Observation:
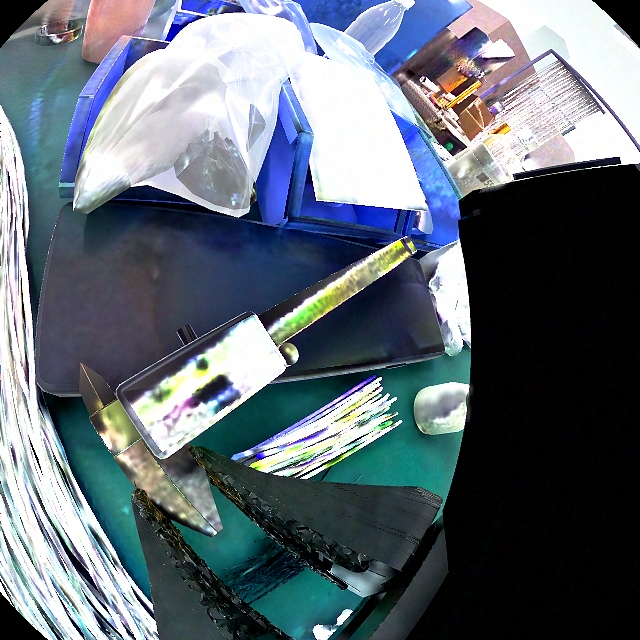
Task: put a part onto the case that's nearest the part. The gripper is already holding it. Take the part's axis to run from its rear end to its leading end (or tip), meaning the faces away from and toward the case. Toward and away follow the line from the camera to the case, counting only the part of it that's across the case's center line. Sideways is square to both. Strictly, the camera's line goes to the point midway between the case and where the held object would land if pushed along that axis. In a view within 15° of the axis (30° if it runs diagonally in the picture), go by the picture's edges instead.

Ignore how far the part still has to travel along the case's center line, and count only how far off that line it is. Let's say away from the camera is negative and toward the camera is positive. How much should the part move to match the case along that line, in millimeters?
-14 mm
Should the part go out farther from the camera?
Yes
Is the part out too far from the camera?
No
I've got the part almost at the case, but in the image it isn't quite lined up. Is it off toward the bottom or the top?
bottom
